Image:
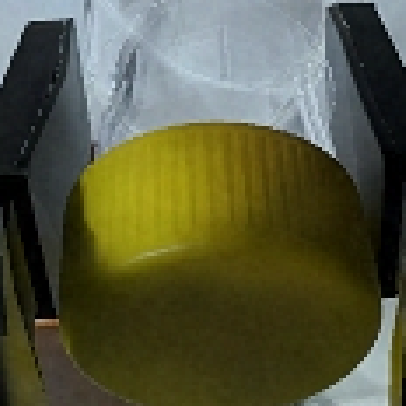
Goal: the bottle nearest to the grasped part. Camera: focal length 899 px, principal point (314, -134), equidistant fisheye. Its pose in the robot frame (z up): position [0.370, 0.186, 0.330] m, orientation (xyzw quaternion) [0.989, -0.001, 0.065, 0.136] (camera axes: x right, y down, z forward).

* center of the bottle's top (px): (216, 181)
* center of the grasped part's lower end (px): (214, 228)
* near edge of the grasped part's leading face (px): (208, 119)
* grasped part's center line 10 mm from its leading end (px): (219, 295)
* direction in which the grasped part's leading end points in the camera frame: [-0.14, -0.44, 0.89]
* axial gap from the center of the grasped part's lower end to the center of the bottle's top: 4.3 mm
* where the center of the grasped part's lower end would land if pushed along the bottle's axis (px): (213, 206)
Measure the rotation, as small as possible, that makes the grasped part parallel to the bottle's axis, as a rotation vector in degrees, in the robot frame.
[-10, -1, 0]
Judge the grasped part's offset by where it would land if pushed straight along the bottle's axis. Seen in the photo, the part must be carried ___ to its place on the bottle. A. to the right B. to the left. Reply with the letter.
A
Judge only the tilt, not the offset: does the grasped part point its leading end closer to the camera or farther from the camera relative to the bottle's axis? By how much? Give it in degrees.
10 degrees closer
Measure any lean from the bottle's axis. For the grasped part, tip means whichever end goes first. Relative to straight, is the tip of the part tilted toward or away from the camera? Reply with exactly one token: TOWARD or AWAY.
TOWARD
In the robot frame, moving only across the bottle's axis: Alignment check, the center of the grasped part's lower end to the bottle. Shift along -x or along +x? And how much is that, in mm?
0.6 mm +x
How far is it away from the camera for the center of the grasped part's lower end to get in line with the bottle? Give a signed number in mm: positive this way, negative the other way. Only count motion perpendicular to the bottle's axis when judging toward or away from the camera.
-3.7
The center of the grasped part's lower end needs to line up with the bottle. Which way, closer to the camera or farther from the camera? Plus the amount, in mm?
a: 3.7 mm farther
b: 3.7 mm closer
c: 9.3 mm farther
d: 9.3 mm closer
b
